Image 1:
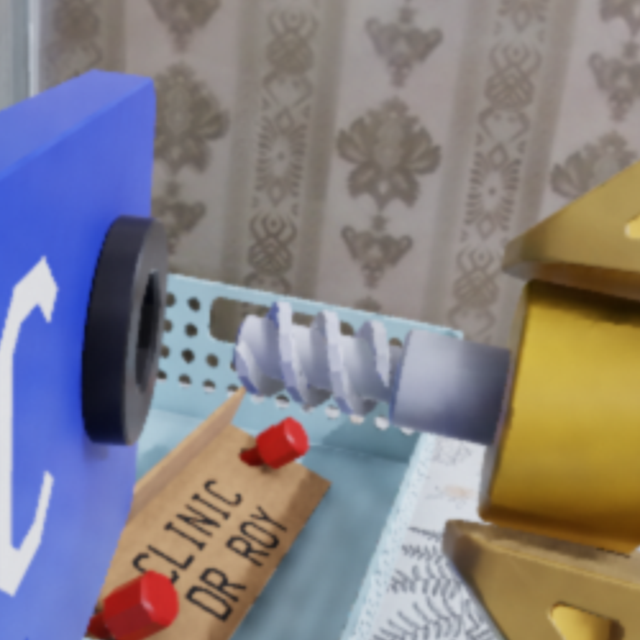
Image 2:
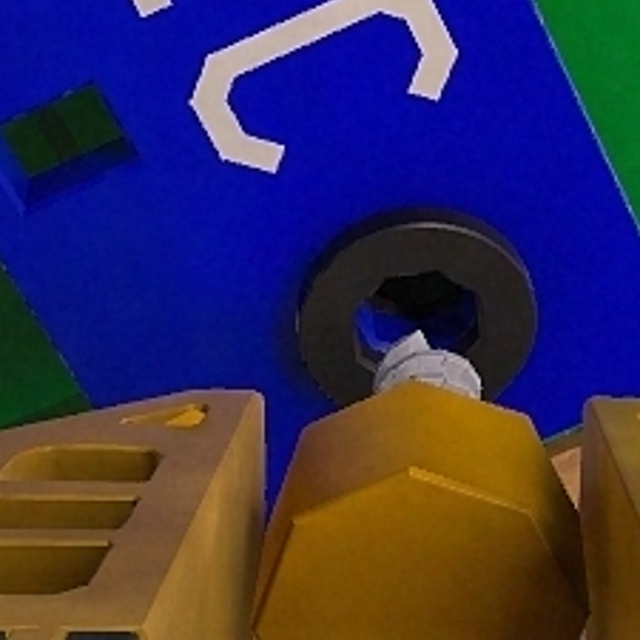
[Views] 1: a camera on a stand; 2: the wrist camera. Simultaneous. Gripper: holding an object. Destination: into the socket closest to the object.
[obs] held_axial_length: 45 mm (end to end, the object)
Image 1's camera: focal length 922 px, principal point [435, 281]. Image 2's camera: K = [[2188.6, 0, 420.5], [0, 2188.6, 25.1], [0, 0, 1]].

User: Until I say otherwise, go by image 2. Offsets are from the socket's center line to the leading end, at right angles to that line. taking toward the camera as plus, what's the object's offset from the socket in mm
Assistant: +0.9 mm
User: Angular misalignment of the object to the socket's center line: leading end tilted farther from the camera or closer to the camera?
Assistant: Farther
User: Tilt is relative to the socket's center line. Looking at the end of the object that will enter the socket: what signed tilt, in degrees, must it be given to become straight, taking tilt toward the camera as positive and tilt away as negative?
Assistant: 11°
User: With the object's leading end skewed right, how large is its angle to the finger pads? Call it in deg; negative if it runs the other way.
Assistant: 0
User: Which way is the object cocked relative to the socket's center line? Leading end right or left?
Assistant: Right
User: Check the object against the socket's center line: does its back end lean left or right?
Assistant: Left
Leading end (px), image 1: [241, 342]
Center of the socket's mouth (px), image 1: [148, 331]
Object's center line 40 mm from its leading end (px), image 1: [613, 421]
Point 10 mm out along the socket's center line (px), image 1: [244, 340]
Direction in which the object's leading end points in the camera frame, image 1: [-0.98, -0.21, 0.04]
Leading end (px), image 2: [426, 377]
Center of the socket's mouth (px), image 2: [419, 328]
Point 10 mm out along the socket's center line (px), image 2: [429, 386]
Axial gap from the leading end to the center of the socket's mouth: 0.0097 m
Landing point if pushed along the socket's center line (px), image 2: [416, 321]
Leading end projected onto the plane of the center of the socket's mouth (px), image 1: [146, 333]
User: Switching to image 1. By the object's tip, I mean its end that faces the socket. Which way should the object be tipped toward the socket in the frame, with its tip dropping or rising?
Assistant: dropping
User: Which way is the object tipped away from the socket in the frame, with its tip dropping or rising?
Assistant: rising
